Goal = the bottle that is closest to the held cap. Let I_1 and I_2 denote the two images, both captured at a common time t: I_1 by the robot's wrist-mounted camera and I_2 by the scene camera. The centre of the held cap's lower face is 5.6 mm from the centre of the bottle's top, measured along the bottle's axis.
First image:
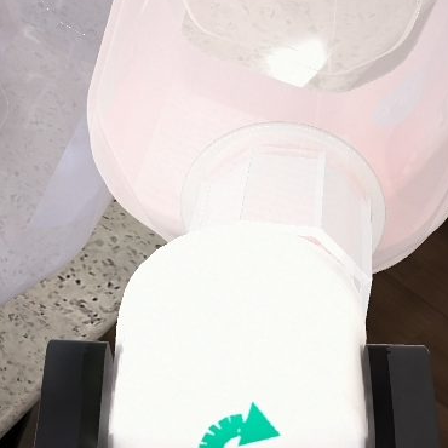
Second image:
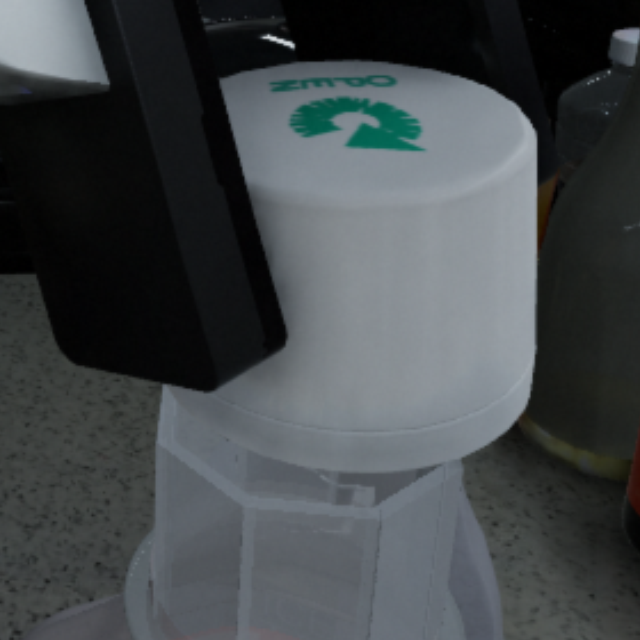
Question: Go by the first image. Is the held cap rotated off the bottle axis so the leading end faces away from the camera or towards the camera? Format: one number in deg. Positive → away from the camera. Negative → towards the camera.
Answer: 1
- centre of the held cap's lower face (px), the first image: (241, 323)
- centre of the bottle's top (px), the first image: (273, 300)
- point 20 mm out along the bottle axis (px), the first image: (260, 405)
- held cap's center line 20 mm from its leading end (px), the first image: (240, 437)
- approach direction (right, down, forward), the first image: [0.13, -0.54, 0.83]
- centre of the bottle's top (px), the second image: (303, 419)
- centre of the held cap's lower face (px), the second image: (335, 351)
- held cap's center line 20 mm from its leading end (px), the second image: (337, 154)
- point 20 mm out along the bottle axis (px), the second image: (317, 218)
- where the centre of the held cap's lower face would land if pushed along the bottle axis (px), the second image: (330, 403)
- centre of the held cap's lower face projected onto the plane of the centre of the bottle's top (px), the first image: (245, 297)

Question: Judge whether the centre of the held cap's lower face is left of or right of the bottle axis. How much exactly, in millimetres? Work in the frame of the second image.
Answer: right, 2 mm

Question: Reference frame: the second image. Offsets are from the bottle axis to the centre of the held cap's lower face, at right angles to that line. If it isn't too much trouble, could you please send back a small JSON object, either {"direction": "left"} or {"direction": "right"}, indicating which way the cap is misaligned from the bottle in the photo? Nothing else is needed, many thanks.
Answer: {"direction": "right"}
